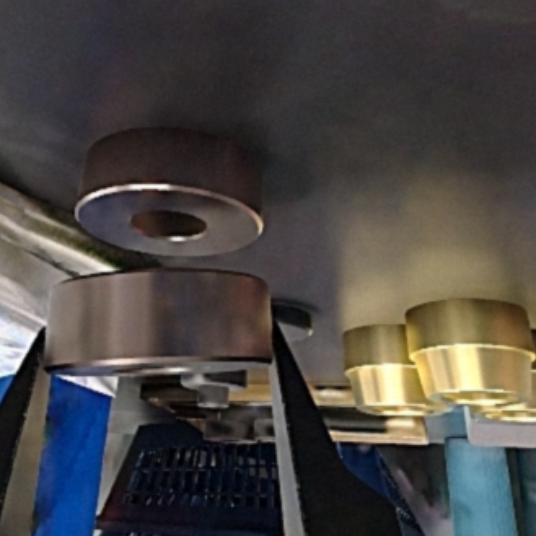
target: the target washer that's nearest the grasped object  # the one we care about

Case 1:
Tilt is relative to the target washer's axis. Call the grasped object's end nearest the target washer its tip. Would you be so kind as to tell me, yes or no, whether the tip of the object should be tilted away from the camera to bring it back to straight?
Yes

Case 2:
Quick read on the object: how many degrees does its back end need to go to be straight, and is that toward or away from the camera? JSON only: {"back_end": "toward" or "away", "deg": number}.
{"back_end": "toward", "deg": 6}

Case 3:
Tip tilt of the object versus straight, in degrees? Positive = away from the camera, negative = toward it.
-6°

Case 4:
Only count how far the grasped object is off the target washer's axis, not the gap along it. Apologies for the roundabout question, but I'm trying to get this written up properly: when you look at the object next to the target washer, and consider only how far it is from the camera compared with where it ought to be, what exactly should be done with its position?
Move it farther from the camera

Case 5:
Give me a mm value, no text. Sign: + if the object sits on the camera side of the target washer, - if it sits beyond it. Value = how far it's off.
11

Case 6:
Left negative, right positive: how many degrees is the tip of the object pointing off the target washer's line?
-6°

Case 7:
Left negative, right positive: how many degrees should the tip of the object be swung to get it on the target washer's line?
6°
